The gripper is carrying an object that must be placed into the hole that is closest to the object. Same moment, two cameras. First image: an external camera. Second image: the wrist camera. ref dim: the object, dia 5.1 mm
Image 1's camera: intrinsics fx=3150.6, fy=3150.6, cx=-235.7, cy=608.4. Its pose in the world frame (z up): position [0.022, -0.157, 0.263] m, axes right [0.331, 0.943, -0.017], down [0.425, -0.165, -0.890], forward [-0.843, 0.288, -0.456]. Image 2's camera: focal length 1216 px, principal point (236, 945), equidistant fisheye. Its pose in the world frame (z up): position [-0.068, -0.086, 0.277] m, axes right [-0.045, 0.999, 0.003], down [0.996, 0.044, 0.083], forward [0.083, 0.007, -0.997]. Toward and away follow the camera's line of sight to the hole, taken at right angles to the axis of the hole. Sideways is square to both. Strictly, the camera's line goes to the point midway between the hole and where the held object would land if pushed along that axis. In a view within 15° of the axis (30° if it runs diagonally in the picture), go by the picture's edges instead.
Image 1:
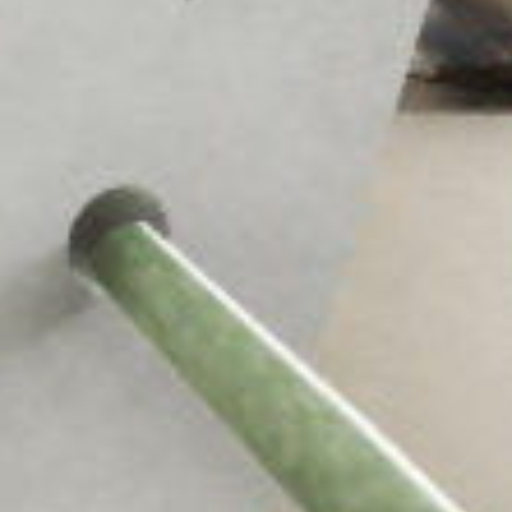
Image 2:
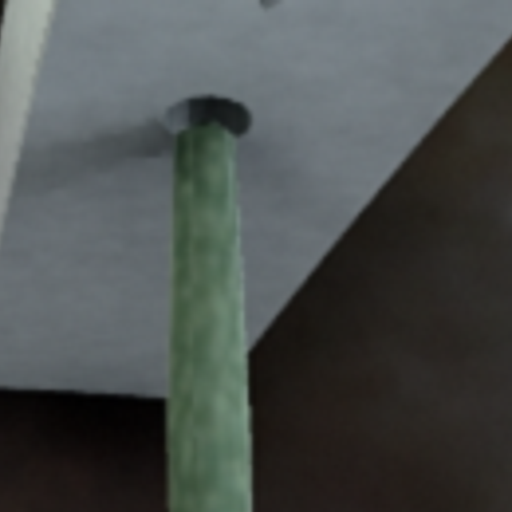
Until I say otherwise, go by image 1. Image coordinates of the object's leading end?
(116, 248)
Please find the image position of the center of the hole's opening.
(118, 240)
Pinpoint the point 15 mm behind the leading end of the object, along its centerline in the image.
(263, 395)
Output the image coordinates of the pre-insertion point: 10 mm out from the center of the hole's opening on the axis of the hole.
(213, 306)
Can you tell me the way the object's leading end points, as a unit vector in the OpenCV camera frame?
[-0.39, -0.55, 0.74]
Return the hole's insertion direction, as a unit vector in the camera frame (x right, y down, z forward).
[-0.37, -0.42, 0.83]
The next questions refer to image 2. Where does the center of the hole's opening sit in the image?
(207, 120)
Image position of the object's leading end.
(203, 125)
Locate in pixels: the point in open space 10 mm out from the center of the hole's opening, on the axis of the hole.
(206, 245)
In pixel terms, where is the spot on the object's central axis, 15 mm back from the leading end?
(206, 332)
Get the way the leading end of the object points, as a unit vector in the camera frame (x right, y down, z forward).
[-0.02, -0.97, -0.25]
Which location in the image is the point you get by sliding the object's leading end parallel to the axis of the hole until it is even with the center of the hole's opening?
(203, 122)
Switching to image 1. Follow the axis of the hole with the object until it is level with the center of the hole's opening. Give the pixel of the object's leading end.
(113, 246)
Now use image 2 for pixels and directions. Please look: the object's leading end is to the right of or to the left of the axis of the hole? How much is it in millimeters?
0 mm
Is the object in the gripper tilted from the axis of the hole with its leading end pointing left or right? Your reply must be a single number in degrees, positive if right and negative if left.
-1
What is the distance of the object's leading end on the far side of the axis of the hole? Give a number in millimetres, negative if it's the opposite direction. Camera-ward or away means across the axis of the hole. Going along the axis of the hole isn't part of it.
0
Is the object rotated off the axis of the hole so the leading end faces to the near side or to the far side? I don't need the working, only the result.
near side
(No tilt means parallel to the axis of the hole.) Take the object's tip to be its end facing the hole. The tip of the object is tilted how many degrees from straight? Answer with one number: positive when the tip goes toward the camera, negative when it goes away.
+9°
